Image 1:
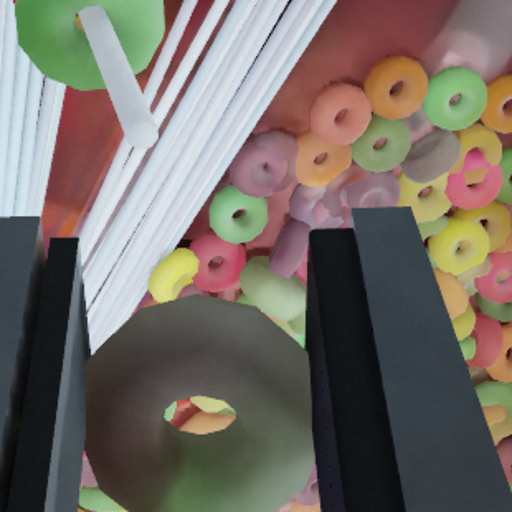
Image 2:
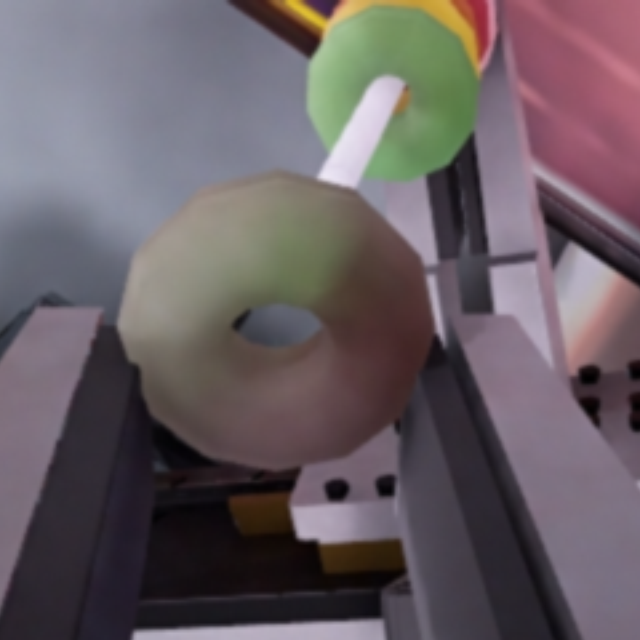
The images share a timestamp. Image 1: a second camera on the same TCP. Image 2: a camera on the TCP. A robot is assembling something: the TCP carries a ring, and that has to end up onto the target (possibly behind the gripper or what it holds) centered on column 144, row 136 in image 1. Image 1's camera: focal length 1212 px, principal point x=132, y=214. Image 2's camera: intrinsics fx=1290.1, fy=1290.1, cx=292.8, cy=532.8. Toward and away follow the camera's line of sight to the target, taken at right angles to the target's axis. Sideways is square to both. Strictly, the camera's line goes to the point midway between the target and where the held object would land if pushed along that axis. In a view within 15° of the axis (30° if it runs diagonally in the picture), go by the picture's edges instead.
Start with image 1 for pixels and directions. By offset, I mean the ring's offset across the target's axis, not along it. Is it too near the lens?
No
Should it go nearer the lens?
Yes
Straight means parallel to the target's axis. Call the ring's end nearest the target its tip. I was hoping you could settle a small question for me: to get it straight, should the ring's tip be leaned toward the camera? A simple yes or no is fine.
Yes
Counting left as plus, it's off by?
3.8 mm
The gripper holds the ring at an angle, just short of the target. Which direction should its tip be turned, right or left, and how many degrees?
Left, 10.0 degrees
